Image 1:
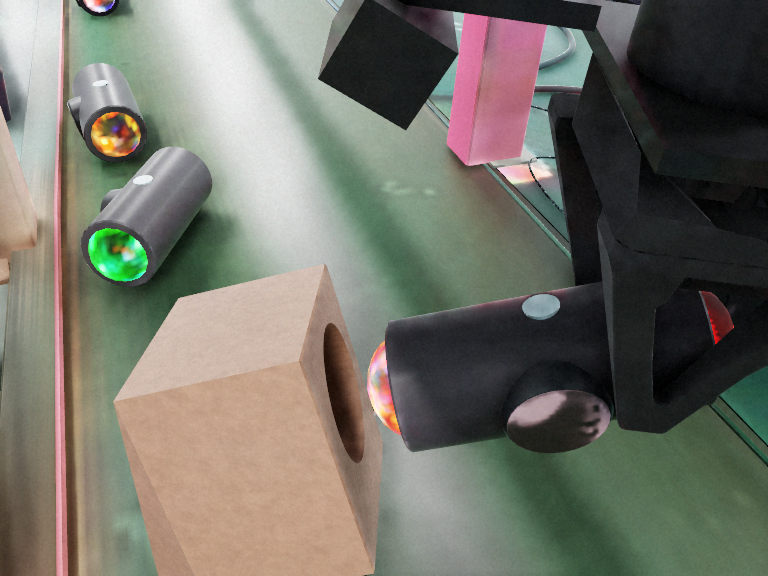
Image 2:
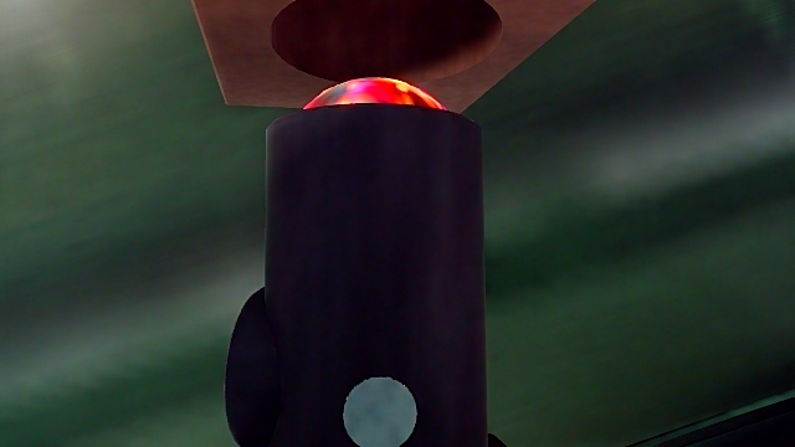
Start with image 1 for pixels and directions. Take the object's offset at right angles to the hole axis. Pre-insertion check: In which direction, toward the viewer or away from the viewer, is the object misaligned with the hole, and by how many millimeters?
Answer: Toward the viewer, 2 mm

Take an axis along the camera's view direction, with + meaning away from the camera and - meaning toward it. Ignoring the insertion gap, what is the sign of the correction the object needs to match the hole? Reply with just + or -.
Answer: +

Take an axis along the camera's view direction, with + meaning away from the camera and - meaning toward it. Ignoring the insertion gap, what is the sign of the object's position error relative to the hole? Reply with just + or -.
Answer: -

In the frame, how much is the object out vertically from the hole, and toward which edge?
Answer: 1 mm, toward the bottom edge

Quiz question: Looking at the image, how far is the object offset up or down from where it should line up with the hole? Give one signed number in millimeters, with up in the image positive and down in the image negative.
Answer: -1 mm

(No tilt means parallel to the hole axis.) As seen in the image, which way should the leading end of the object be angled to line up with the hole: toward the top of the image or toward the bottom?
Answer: bottom

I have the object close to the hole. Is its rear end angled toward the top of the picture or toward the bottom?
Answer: Bottom
